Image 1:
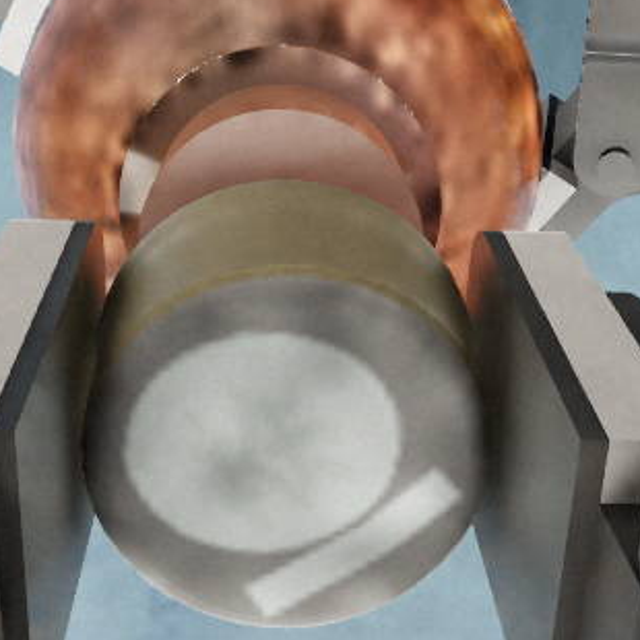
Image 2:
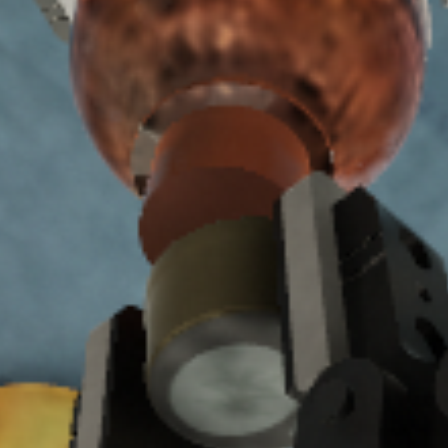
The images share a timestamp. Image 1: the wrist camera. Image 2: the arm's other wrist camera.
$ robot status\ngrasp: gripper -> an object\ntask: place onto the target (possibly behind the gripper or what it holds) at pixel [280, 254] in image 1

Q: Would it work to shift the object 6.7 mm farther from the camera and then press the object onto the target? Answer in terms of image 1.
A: Not yet. That move goes the wrong way. Swing the object's tail end 6° closer to the camera, pivoting on its leading end. Shift the object 6.7 mm closer to the camera. Then push it straight on.
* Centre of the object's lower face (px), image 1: (284, 358)
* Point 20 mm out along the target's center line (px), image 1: (282, 323)
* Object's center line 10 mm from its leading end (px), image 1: (287, 414)
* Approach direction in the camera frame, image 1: [-0.03, -0.33, 0.94]
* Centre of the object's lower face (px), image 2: (252, 297)
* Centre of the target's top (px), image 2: (222, 236)
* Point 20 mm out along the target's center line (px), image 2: (210, 325)
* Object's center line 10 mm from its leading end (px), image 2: (254, 347)
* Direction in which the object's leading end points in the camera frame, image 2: [-0.04, -0.56, 0.83]
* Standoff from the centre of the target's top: 8.2 mm
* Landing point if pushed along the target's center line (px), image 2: (255, 262)
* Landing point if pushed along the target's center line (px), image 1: (284, 328)
